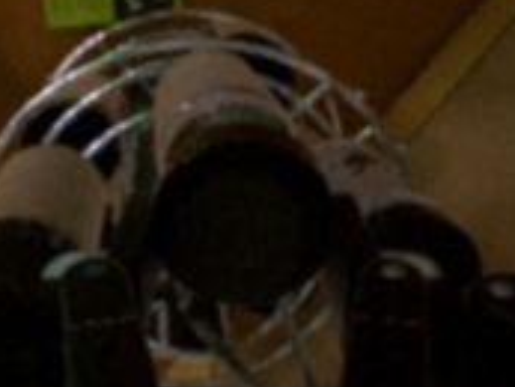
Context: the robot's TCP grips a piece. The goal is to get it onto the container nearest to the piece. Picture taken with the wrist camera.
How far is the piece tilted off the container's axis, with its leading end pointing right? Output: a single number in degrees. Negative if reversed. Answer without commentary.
8

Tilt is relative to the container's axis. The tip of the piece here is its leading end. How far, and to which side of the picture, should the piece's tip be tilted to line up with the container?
8° to the left

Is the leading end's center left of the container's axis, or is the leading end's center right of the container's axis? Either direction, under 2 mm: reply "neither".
neither

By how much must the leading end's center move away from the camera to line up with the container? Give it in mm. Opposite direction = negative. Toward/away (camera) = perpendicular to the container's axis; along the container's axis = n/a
-1.9
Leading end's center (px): [243, 204]
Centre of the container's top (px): [229, 157]
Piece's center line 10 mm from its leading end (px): [243, 223]
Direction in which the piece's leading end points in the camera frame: [-0.04, -0.38, 0.92]
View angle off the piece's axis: 27°

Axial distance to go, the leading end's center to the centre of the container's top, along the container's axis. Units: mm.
Can't tell exactly from this far: probably 29 to 50 mm. A closer look would help.
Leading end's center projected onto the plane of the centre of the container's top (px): [229, 163]
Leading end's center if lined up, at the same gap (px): [244, 197]
